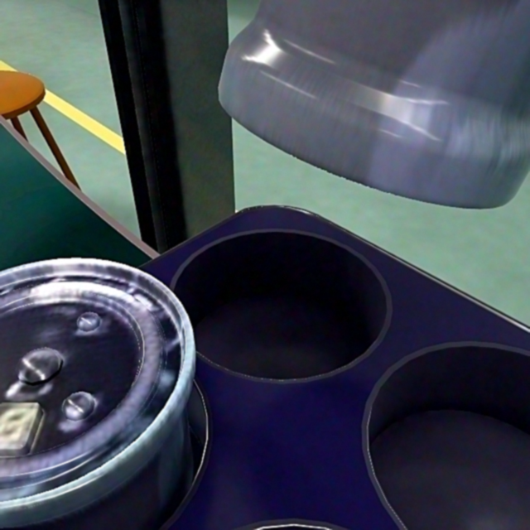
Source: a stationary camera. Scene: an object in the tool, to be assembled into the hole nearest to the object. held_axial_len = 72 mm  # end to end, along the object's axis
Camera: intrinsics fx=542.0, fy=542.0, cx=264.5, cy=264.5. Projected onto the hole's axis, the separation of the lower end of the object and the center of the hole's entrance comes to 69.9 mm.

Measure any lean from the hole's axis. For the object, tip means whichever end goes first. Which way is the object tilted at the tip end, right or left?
Left

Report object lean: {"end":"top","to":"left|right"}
{"end":"top","to":"right"}

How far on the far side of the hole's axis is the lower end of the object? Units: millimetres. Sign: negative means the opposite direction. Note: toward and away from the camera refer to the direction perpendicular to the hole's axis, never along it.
-19

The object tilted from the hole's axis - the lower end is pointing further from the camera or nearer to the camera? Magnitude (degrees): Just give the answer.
12 degrees nearer
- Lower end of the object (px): x=364, y=137
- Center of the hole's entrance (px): x=278, y=294
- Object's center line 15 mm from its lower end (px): x=389, y=73
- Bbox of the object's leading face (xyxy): [217, 83, 512, 211]
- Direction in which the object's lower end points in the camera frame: [-0.28, 0.83, 0.49]
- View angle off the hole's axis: 47 degrees
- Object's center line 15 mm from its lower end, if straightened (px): x=372, y=74
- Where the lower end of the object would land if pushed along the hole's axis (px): x=337, y=339
